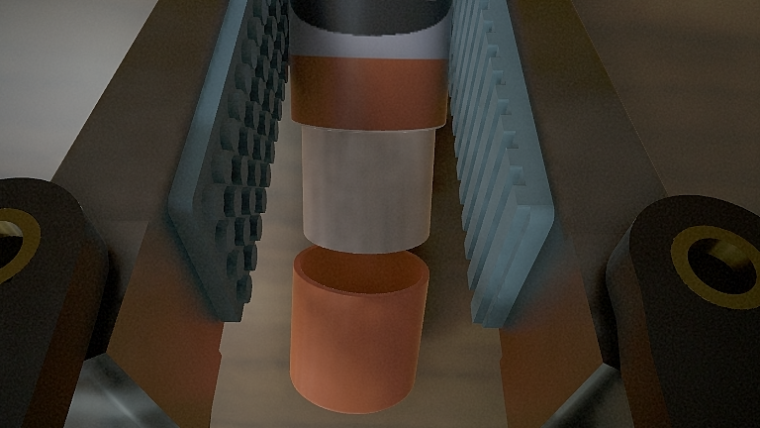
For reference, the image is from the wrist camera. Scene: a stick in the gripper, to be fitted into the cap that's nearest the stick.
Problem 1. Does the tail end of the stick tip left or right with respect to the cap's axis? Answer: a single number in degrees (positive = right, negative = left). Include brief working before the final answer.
Leading end at (366, 230)
30 mm back along its center line: (370, 59)
If it were straight, that would be at (381, 60)
The difference has a component of 11.3 px left
At about 6.07 px/mm, that's 11.3 / 6.07 = 1.9 mm
Its tail end leans asin(1.9 / 30) = 4° that way, so its leading end points right
So: -4
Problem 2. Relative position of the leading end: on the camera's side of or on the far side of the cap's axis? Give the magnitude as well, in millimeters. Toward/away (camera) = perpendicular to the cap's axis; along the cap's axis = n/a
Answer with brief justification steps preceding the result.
Leading end at (366, 230), cap at (361, 265)
Gap along the axis ≈ 8.0 mm
Pushed straight in, it lands at (363, 270)
Its miss has a component of 5.6 px towards the camera
Scale that way ≈ 2.2 px/mm
Offset = 5.6 / 2.2 = 2.5 mm
So: camera's side, 2.5 mm
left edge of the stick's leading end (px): (304, 229)
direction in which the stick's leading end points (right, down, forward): [-0.03, 0.95, 0.30]
